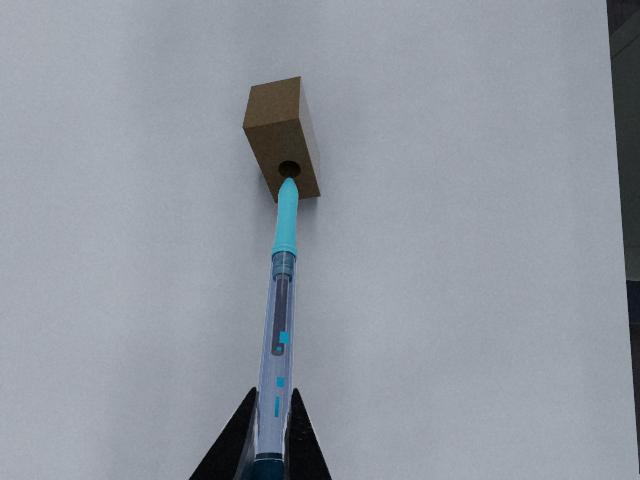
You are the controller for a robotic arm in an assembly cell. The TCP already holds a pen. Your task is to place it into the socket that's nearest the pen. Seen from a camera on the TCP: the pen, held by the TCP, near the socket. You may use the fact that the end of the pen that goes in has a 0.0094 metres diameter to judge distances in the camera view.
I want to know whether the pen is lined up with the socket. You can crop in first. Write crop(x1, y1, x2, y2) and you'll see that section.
crop(240, 140, 340, 240)
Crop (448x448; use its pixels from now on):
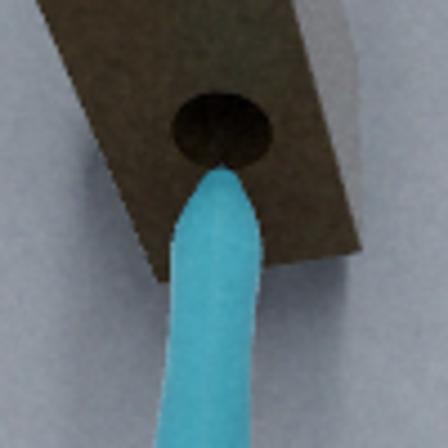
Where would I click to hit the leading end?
(223, 155)
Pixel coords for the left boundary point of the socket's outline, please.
(171, 128)
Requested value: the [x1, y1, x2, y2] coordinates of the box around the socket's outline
[171, 92, 272, 170]
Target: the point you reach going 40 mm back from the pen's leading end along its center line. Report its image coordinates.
(205, 411)
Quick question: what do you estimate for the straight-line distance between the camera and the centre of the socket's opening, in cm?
17.9 cm
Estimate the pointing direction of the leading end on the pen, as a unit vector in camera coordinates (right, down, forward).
[-0.02, -0.73, 0.68]
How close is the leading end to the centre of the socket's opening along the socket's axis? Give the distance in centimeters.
0.2 cm
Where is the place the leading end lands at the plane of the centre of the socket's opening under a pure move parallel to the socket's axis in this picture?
(224, 146)
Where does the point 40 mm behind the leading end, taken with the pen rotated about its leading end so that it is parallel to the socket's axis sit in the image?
(205, 431)
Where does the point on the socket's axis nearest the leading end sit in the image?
(221, 141)
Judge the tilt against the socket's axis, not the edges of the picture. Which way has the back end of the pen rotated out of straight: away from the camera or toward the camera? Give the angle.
Toward the camera, 4°
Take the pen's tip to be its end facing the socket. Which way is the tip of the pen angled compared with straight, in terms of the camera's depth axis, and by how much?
Away from the camera, 4°
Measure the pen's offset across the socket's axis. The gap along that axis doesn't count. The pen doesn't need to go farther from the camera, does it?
No, it doesn't.
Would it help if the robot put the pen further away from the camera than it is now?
No
